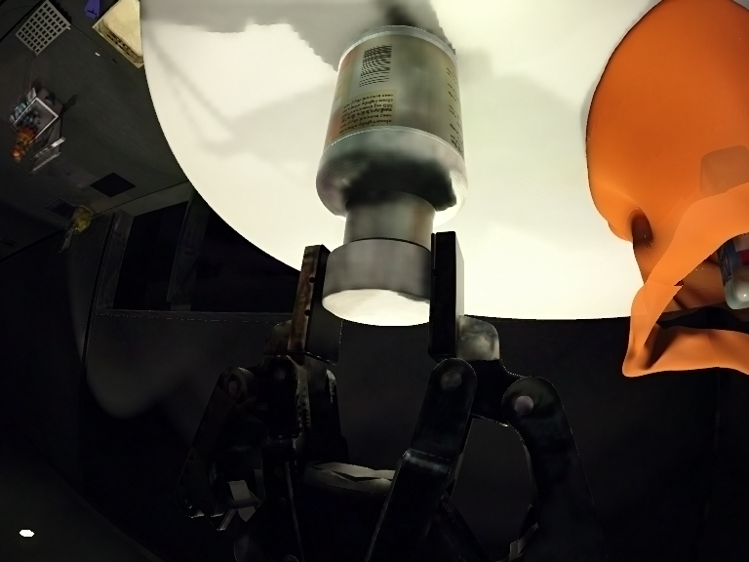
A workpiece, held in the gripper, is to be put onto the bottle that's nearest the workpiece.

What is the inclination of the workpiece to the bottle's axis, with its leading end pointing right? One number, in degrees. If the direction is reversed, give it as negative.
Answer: 0

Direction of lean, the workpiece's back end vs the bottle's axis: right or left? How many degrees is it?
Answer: 0°

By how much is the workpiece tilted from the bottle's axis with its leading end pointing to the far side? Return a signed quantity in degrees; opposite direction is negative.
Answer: 6

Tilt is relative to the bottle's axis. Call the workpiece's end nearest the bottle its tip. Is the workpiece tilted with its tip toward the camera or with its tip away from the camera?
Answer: It's tilted 6° with its tip away from the camera.

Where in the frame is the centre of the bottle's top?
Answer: [387, 254]

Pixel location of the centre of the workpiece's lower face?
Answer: [385, 267]

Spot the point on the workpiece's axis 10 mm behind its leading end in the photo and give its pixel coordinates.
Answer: [382, 295]

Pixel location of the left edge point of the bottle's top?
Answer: [342, 251]

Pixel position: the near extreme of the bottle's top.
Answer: [388, 237]

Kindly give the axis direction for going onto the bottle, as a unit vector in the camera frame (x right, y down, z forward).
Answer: [0.08, -0.96, 0.26]

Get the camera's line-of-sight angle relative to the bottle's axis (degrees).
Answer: 70

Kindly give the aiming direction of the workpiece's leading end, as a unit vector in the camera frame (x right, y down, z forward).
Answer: [0.08, -0.93, 0.37]

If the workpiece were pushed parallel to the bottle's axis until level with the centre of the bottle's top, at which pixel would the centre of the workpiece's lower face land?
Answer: [385, 254]
